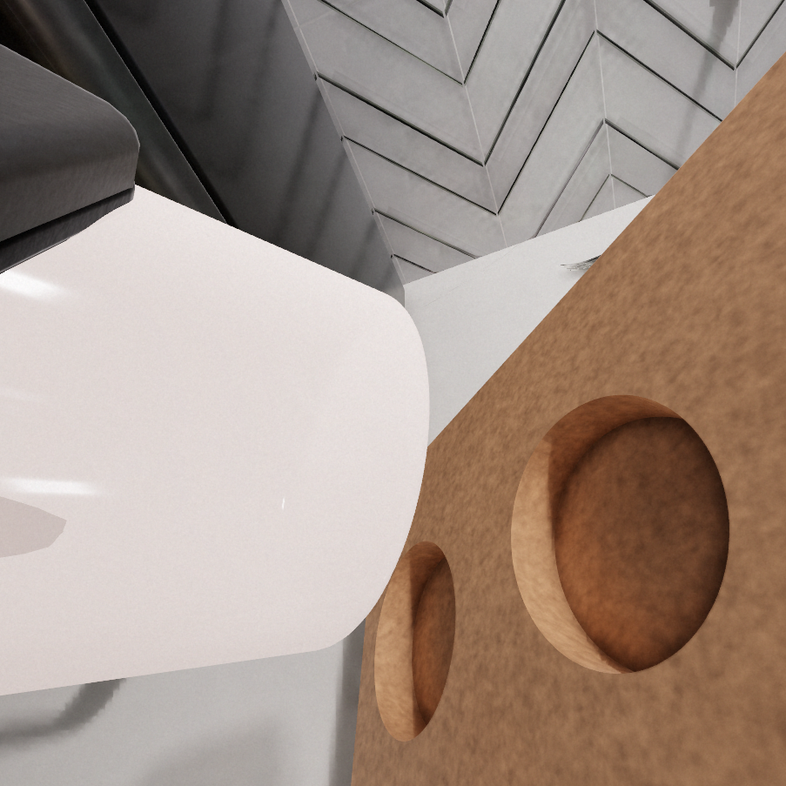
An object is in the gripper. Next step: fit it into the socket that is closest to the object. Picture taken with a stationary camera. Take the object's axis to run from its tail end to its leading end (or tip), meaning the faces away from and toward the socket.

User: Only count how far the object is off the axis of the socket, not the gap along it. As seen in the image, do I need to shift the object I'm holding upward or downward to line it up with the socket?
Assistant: upward
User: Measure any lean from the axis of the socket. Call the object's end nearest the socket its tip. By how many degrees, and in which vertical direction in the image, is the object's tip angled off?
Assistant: 7° up
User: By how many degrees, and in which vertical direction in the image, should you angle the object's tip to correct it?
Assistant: 7° down
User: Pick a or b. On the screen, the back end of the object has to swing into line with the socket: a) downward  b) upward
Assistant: b
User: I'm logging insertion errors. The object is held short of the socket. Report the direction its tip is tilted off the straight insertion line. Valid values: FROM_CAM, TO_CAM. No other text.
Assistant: FROM_CAM
